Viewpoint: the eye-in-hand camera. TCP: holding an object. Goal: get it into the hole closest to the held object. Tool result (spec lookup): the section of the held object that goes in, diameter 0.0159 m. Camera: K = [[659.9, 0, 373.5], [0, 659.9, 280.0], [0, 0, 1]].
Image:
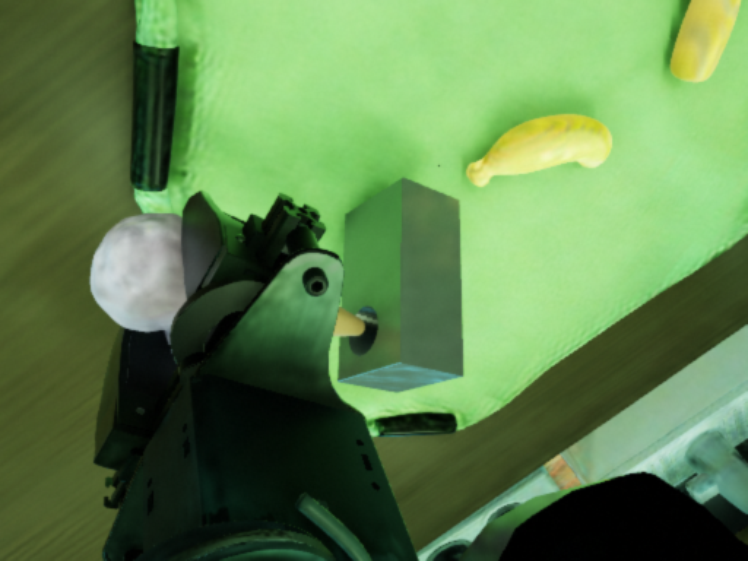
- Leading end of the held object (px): (363, 328)
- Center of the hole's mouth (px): (363, 330)
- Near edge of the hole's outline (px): (376, 334)
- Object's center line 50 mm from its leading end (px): (235, 294)
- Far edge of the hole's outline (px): (349, 327)
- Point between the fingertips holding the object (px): (196, 275)
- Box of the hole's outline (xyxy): [348, 305, 378, 355]
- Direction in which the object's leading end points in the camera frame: [0.78, 0.25, 0.58]
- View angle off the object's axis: 54.5°
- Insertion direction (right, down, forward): [0.81, 0.23, 0.54]
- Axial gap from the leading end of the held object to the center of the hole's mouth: 2.5 mm
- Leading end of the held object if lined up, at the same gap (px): (357, 329)
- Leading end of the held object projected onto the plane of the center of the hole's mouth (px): (368, 330)
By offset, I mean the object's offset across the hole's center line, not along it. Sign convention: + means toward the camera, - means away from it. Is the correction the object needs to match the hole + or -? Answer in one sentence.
The correction is -.
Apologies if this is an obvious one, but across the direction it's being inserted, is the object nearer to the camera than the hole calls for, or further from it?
nearer
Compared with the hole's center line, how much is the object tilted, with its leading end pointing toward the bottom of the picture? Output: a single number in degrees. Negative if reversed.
1.3
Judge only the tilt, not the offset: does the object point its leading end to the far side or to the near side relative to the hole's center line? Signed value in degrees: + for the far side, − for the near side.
2.6
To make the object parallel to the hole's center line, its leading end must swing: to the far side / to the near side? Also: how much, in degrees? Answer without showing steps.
Near side, 2.6°
